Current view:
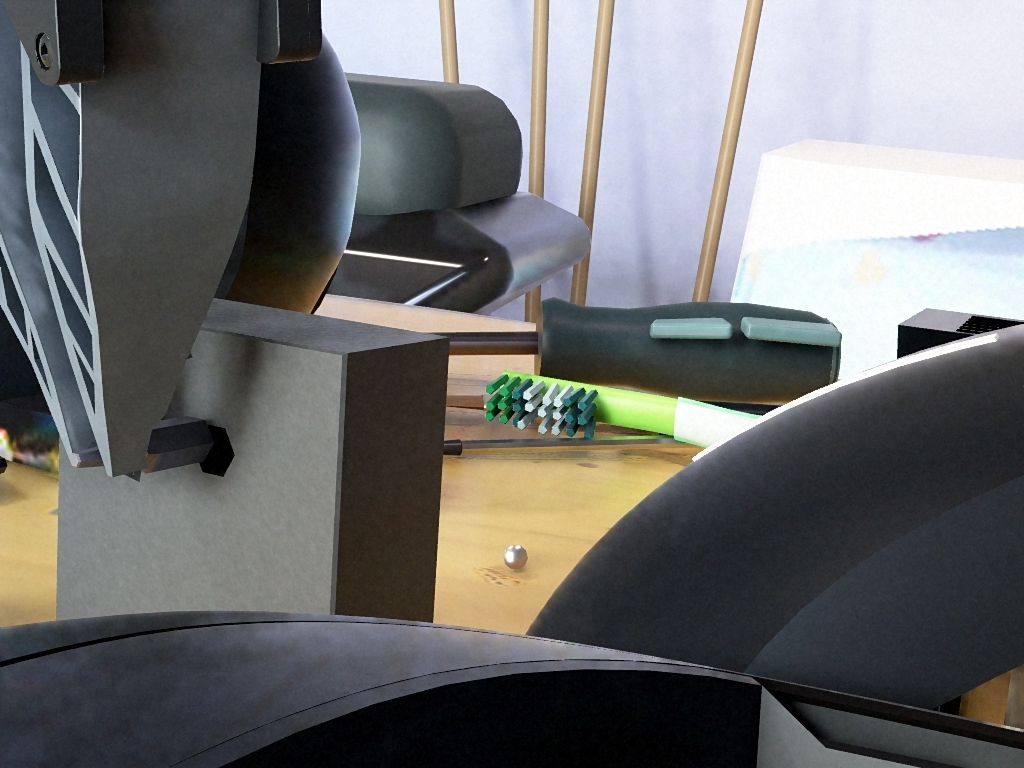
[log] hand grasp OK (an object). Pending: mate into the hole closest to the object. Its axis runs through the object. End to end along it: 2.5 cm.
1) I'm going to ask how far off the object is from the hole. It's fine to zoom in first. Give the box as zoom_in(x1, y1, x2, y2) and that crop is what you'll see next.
zoom_in(50, 290, 300, 540)
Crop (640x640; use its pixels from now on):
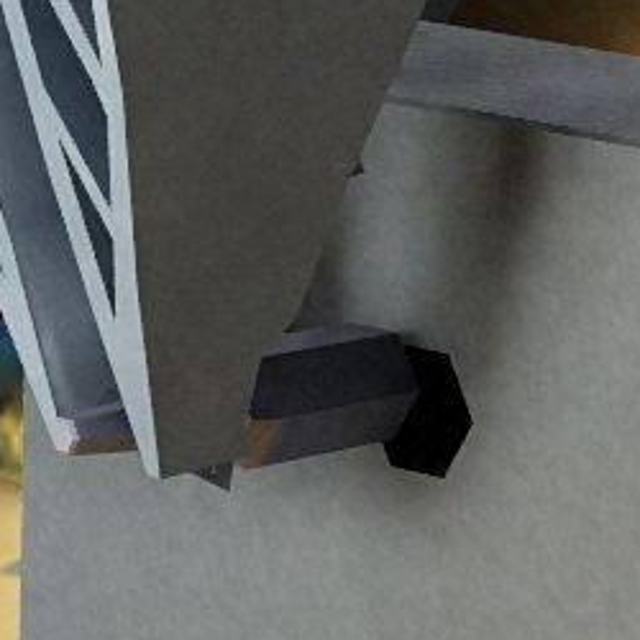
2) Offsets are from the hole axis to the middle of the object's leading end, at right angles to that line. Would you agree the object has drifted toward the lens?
No
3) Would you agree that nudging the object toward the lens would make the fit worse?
No
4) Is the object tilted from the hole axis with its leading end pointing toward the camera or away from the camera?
Away
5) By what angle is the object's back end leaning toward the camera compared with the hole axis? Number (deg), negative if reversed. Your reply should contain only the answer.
1.9
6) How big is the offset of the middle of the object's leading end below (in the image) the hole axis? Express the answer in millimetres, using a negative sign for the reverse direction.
-2.2
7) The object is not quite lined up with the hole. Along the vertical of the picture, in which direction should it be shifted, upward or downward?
Downward
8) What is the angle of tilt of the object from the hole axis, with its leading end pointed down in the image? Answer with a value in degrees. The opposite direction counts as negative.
0.1
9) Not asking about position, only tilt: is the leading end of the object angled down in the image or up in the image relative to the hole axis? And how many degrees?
Down, 0.1°
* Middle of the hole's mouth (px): (419,410)
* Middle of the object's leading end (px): (381,379)
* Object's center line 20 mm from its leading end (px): (130,427)
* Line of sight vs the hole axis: 43.8°
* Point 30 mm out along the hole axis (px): (20,492)
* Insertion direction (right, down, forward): [0.55, -0.11, 0.83]
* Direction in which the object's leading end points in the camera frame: [0.52, -0.10, 0.85]
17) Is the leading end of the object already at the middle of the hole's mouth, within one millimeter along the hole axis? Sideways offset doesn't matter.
Yes
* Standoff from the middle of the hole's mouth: 0.7 mm
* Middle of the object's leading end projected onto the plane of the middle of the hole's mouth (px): (388,377)
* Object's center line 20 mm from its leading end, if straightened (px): (122,429)
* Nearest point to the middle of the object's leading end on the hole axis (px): (411,412)
